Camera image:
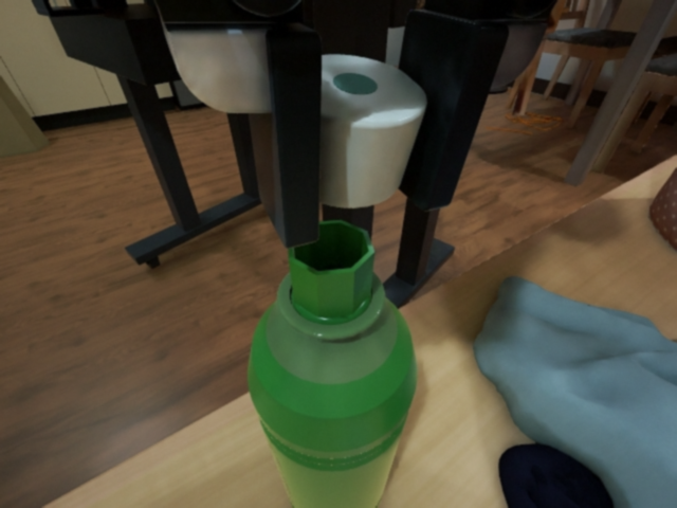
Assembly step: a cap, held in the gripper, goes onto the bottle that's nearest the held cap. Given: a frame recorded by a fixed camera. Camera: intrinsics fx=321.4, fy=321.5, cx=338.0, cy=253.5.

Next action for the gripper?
Swing the cap's tail end 7 degrees left and 11 degrees to the far side, pivoting on its leading end. Shift the cap 3.4 mm left and 6.4 mm to the near side. Then push it straight on.

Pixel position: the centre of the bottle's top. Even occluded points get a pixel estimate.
x=329, y=244

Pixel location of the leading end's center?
x=342, y=168

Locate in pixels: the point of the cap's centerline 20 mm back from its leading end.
x=354, y=86

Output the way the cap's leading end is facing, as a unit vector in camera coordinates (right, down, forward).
[-0.12, 0.62, 0.78]

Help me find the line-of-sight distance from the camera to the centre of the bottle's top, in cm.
8.8 cm

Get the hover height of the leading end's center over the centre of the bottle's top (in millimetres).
19.5 mm

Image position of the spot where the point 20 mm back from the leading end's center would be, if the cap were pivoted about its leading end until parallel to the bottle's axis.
x=343, y=79

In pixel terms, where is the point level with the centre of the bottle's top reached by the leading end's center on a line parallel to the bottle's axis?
x=342, y=230

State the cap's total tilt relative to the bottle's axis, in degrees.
13 degrees
